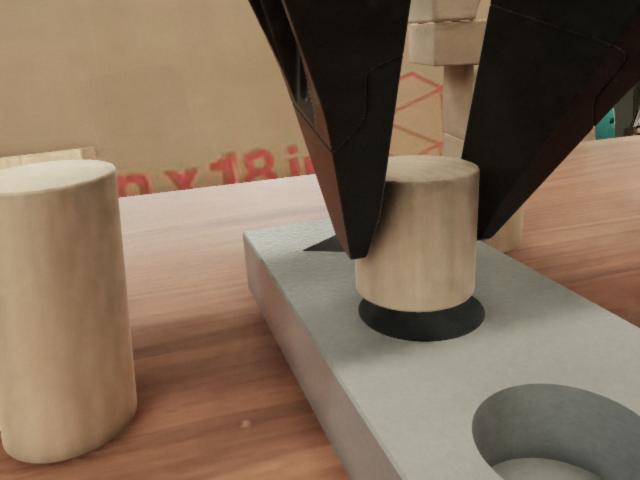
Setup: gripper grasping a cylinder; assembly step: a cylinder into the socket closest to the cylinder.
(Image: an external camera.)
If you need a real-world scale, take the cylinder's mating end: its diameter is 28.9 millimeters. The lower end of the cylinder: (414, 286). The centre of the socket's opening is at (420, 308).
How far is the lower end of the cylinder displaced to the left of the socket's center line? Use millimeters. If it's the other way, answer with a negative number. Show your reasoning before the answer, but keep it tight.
Lower end at (414, 286), socket at (420, 308)
Gap along the axis ≈ 5.1 mm
Pushed straight in, it lands at (413, 304)
Its miss has a component of 6.4 px left
Scale that way ≈ 4.08 px/mm
Offset = 6.4 / 4.08 = 1.6 mm
=> +1.6

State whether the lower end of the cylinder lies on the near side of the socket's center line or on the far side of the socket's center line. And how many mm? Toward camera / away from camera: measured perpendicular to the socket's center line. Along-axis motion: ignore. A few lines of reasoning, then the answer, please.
Lower end at (414, 286), socket at (420, 308)
Gap along the axis ≈ 5.1 mm
Pushed straight in, it lands at (413, 304)
Its miss has a component of 3.9 px to the far side
Scale that way ≈ 1.88 px/mm
Offset = 3.9 / 1.88 = 2.1 mm
=> 2.1 mm to the far side
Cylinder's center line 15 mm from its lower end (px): (415, 228)
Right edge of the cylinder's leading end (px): (474, 288)
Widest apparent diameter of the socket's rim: 127 px
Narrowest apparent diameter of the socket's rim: 59 px
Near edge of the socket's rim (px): (420, 341)
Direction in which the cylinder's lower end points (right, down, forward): [0.04, 0.94, 0.34]
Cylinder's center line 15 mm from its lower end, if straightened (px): (414, 229)
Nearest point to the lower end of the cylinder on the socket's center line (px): (420, 290)
